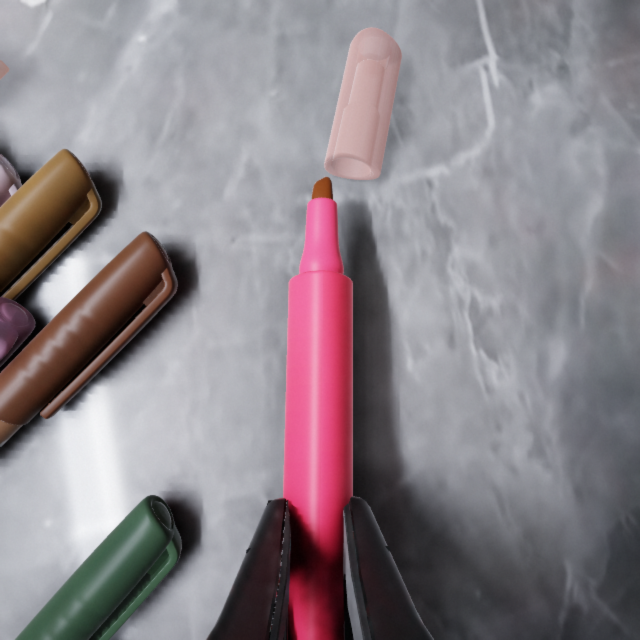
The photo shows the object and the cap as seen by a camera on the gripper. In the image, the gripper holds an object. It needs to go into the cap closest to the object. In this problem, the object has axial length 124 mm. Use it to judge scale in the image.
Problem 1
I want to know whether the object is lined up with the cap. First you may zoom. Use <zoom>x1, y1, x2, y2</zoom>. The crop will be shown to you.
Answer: <zoom>220, 60, 470, 310</zoom>
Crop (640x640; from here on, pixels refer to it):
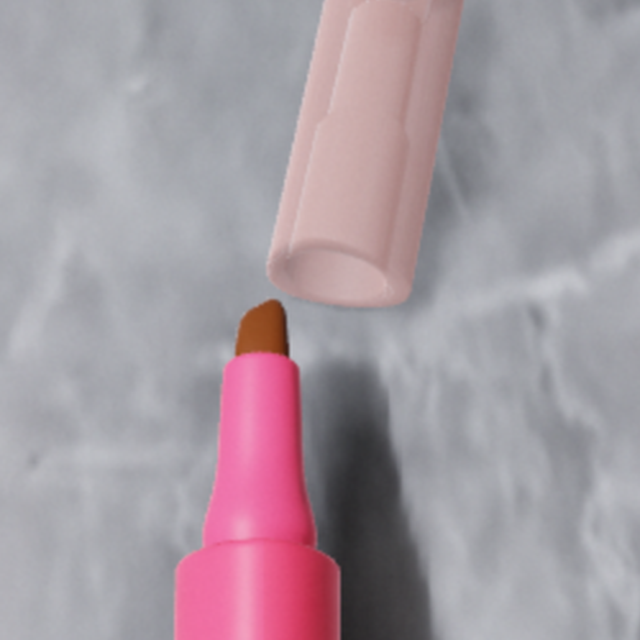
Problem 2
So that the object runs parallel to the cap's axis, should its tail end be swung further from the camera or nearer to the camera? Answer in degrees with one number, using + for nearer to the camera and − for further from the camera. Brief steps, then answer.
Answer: If it were straight, the object would be seen about 67° from end-on
It's seen about 62° from end-on
Its tail end leans 67 - 62 = 5° nearer to the camera, so its leading end points further from the camera
=> -5
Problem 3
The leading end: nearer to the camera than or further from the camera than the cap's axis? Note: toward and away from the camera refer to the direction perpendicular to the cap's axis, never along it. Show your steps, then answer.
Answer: Leading end at (267, 298), cap at (335, 277)
Gap along the axis ≈ 7.6 mm
Pushed straight in, it lands at (282, 224)
Its miss has a component of 40.9 px nearer to the camera
Scale that way ≈ 4.49 px/mm
Offset = 40.9 / 4.49 = 9.1 mm
=> Nearer
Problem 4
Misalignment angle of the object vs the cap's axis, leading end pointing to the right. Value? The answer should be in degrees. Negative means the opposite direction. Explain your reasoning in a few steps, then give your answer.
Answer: Leading end at (267, 298)
30 mm back along its center line: (263, 600)
If it were straight, that would be at (205, 599)
The difference has a component of 57.6 px to the right
At about 10.74 px/mm, that's 57.6 / 10.74 = 5.4 mm
Its tail end leans asin(5.4 / 30) = 10° that way, so its leading end points to the left
=> -10
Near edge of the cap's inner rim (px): (341, 254)
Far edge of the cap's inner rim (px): (329, 298)
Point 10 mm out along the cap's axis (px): (316, 367)
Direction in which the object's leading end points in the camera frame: [0.01, -0.98, 0.18]
